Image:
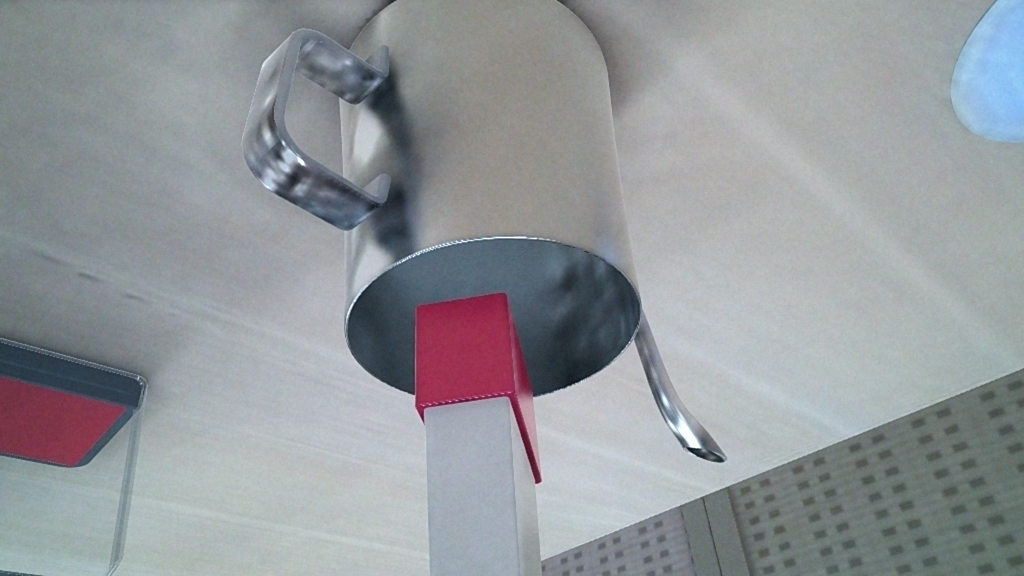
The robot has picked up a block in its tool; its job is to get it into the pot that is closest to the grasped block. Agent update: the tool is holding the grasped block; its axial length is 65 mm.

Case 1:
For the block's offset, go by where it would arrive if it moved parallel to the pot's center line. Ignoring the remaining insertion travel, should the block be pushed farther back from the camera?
Yes.
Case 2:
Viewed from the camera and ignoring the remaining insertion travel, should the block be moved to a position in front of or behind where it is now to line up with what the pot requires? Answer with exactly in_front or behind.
behind
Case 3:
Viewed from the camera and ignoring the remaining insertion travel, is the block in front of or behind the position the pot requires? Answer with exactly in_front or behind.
in_front
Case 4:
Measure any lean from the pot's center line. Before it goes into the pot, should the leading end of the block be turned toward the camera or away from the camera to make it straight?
toward
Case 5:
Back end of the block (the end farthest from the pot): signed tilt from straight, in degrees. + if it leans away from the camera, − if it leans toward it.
-2°
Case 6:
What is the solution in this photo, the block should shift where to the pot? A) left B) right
B
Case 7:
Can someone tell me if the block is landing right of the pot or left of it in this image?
It's landing left of it.
